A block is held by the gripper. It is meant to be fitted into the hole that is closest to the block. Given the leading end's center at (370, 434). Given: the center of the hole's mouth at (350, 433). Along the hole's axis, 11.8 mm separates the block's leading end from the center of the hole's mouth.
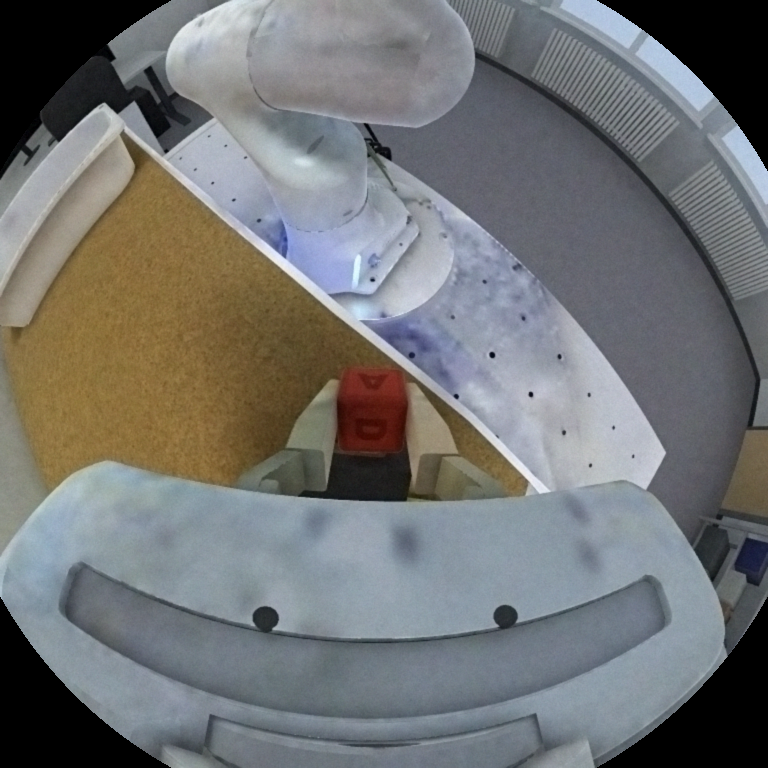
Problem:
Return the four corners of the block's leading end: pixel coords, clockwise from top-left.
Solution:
(344, 415), (397, 417), (401, 454), (339, 452)
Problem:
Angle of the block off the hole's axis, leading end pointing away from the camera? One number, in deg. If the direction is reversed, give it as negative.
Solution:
10
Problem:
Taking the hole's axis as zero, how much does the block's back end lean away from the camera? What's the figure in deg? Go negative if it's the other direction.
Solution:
-10
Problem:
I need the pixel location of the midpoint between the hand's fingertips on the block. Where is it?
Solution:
(372, 394)
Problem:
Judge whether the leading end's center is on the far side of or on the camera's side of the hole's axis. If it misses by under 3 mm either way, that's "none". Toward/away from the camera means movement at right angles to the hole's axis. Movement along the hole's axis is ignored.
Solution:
Camera's side
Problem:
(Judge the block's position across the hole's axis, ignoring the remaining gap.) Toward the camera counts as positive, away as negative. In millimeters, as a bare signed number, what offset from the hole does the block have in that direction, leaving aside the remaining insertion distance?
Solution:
17.9
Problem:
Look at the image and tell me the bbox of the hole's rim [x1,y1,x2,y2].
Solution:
[313, 416, 381, 454]
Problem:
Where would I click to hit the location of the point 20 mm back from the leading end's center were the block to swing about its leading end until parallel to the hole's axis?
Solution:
(374, 402)
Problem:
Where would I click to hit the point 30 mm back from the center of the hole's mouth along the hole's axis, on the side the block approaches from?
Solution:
(353, 390)
